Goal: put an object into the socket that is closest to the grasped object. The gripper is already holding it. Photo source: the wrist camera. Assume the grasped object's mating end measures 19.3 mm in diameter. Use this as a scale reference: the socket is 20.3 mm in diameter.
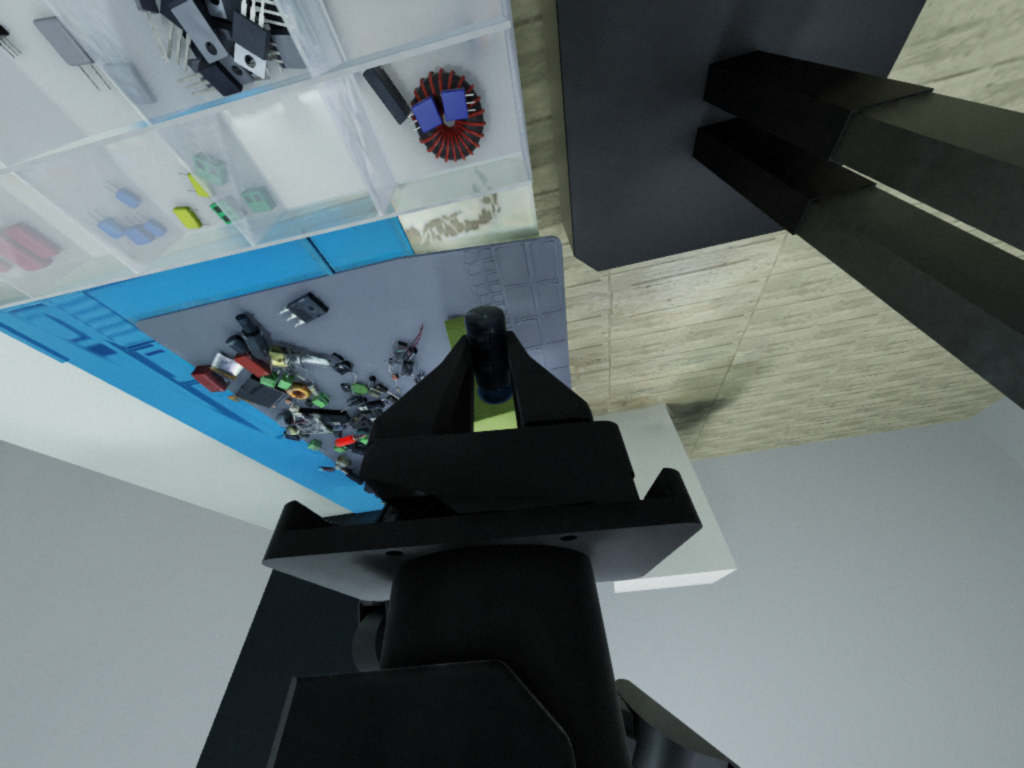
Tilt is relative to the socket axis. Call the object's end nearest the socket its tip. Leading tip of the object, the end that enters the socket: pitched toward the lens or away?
Toward the lens
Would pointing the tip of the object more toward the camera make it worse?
Yes
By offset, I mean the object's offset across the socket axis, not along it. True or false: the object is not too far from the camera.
True
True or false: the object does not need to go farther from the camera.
False
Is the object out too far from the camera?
No
